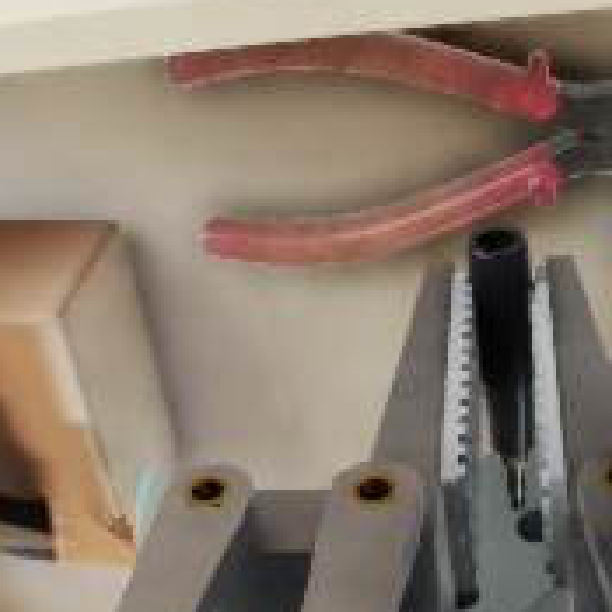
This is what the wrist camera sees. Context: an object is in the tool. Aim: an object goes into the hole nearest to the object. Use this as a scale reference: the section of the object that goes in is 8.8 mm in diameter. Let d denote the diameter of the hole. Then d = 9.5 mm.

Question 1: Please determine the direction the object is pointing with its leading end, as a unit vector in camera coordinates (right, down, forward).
[0.11, 0.92, 0.37]
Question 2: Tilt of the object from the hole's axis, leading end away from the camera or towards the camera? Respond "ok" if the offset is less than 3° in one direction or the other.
ok
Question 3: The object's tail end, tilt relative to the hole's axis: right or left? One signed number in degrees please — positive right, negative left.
0
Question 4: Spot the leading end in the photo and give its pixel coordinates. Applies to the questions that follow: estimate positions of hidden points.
(518, 508)
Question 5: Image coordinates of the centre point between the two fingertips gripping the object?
(504, 328)
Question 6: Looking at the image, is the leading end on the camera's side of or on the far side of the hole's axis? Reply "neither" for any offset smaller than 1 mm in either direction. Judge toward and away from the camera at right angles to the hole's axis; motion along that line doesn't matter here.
far side
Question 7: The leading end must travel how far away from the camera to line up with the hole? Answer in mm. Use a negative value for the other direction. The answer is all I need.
-3.0
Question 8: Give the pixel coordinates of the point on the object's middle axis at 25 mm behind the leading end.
(510, 413)
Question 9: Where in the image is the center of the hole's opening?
(540, 525)
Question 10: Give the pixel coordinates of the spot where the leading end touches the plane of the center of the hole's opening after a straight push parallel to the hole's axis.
(518, 516)
